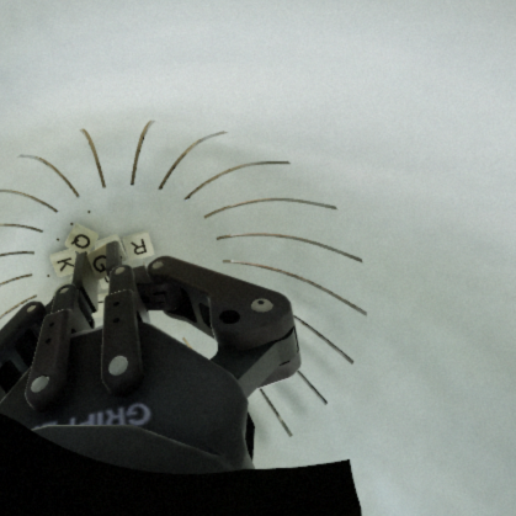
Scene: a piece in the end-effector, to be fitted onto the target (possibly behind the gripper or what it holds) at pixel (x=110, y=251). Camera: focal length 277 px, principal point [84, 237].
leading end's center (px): [102, 260]
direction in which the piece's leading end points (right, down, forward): [0.13, -0.22, 0.97]
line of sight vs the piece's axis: 18 degrees
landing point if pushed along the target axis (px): [103, 249]
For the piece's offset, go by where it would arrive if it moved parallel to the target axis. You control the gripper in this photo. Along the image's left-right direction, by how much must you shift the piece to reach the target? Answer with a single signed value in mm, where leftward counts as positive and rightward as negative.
-5.1 mm
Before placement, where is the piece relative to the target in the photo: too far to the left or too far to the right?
It's too far to the left.
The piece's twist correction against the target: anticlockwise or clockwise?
The twist correction is clockwise.
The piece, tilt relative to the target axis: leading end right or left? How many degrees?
Unclear from this view: probably between 14 degrees left and 15 degrees right. A closer look or another angle would help.
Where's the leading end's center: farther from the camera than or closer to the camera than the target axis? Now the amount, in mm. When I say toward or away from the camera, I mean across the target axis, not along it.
closer, 1.4 mm
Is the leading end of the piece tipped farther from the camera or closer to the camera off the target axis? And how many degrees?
Hard to tell from this view: somewhere between 3 degrees farther and 32 degrees farther. I'd look again from closer, or from another side.
